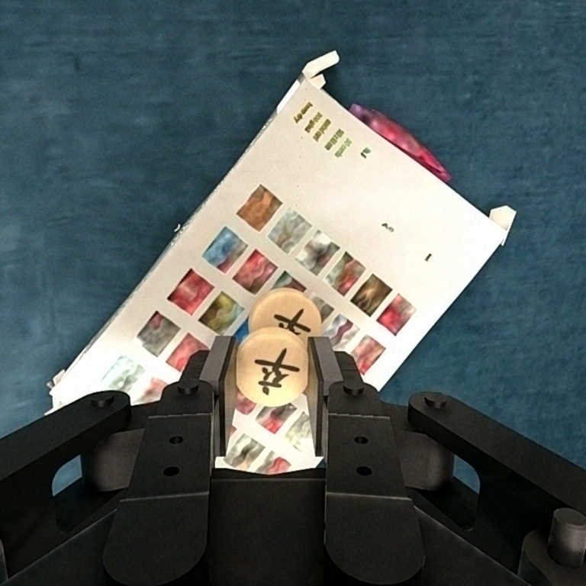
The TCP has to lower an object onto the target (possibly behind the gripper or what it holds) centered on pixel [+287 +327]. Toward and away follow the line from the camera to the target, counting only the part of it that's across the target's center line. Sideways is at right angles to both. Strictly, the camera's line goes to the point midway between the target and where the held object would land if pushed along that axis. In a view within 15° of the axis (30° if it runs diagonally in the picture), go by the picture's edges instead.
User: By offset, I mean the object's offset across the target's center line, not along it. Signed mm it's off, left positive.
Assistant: 10 mm

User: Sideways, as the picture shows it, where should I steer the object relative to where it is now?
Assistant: Further right

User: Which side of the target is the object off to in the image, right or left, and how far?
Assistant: Left, 10 mm

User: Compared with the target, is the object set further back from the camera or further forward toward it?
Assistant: Further back

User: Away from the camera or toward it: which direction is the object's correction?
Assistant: Toward the camera.

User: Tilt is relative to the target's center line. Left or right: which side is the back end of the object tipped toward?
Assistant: Left

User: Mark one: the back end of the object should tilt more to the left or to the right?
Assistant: right
